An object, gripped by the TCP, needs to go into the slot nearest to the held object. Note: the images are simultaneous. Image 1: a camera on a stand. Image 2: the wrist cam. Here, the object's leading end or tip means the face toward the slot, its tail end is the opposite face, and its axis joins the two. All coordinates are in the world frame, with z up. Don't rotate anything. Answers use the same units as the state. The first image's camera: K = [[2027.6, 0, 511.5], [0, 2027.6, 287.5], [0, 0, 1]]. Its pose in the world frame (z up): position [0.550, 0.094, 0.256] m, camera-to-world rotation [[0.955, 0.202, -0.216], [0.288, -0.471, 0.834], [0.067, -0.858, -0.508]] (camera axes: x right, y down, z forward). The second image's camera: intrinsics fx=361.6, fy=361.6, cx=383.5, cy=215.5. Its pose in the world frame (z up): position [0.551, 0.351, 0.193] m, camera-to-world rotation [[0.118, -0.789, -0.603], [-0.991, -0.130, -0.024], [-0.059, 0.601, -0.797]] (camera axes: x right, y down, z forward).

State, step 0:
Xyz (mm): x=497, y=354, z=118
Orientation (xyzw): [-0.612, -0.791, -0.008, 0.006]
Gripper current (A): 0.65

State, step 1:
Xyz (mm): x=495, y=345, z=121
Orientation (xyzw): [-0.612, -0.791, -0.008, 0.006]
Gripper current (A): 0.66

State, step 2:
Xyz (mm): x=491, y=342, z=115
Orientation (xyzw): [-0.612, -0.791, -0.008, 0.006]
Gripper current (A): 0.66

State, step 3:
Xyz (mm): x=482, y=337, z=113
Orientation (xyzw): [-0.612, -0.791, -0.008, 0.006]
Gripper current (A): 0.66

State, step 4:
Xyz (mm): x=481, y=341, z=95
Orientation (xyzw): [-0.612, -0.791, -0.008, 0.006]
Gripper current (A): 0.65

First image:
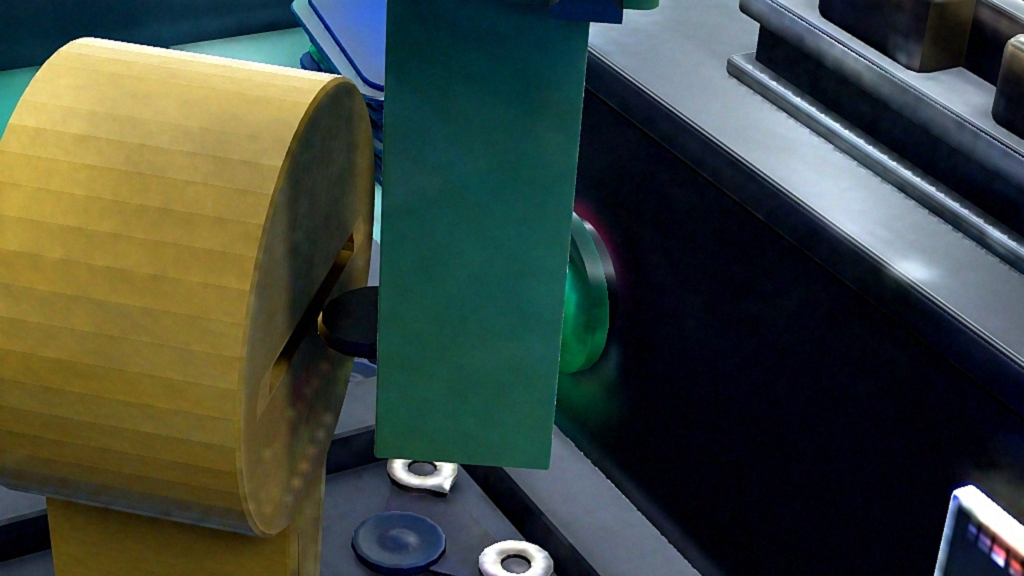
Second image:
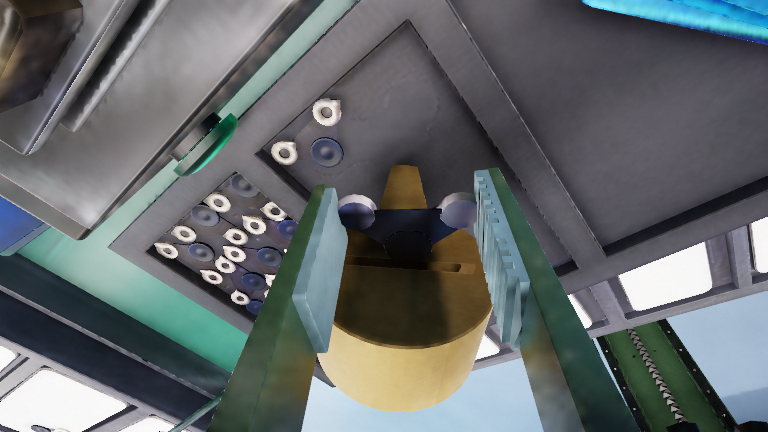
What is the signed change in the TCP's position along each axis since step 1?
x=-14, y=-4, z=-26
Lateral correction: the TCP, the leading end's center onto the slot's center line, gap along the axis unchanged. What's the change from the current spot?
x=0, y=2, z=0
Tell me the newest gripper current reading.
0.65 A
